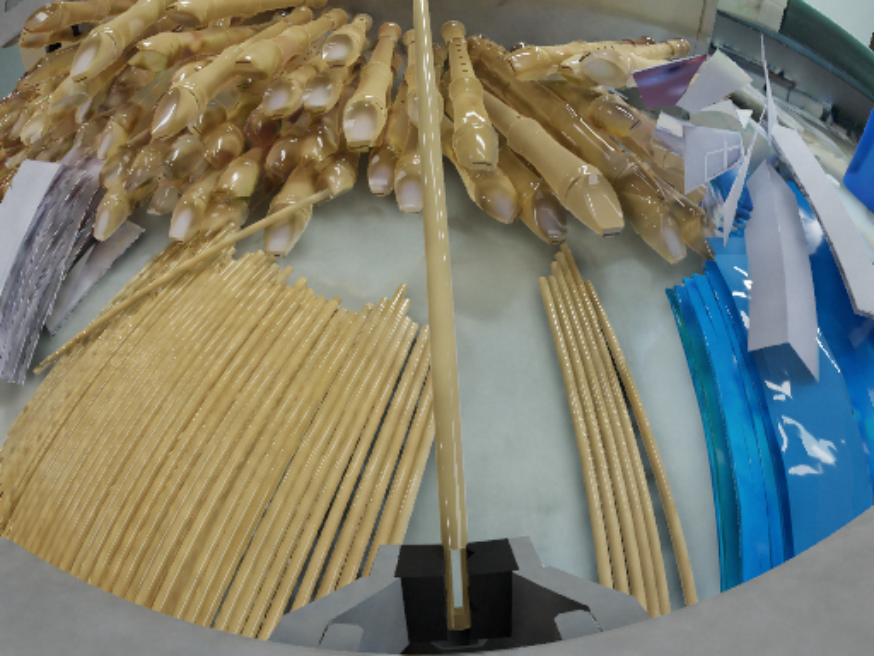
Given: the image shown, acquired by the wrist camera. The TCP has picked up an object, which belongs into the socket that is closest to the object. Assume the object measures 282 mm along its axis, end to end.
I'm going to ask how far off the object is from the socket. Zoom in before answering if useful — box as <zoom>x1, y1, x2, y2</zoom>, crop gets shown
<zoom>330, 466, 520, 656</zoom>
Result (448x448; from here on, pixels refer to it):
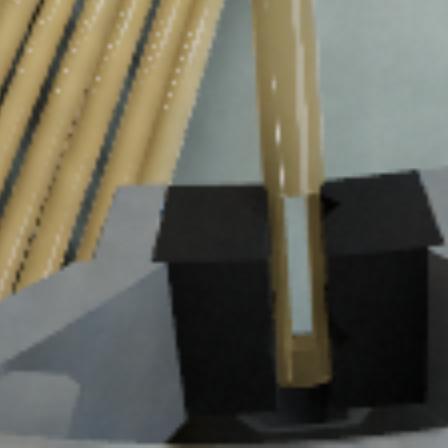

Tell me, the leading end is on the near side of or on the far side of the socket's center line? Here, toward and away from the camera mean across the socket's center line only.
near side

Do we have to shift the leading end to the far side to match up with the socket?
yes

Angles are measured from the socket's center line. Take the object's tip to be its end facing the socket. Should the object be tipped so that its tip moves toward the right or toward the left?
Its tip should move toward the left.

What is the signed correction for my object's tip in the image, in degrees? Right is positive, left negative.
-5°

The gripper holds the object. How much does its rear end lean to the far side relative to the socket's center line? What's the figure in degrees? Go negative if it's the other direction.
+4

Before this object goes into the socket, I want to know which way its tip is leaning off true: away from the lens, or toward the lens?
Toward the lens
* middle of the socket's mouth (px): (300, 398)
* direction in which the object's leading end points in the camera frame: [0.06, 0.97, -0.23]
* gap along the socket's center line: 4.1 mm
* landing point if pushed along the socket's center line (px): (303, 408)
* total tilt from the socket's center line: 6 deg
